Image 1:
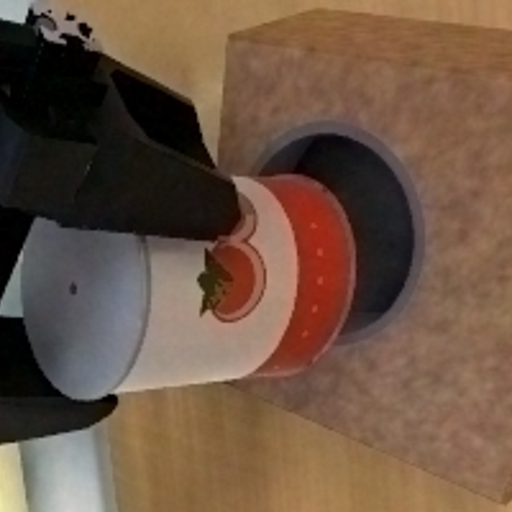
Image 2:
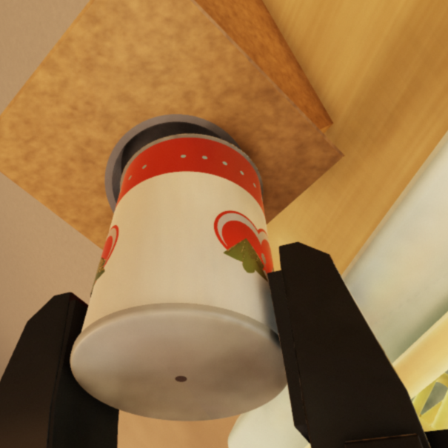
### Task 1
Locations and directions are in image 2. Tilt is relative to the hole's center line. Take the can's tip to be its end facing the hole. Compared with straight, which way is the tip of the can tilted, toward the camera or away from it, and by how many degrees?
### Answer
Toward the camera, 17°
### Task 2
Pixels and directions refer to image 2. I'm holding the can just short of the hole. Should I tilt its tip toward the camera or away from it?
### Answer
Away from the camera.
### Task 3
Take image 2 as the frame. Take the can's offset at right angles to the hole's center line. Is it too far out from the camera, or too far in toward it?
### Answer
Too far in toward the camera, 3.5 mm.
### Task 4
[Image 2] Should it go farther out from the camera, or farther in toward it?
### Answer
Farther out from the camera, 3.5 mm.
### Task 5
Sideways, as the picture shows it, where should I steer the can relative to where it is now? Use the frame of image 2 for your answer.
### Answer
Further left
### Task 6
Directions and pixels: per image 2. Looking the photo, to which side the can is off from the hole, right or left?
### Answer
Right
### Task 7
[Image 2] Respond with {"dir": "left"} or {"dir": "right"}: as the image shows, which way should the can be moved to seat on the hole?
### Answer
{"dir": "left"}
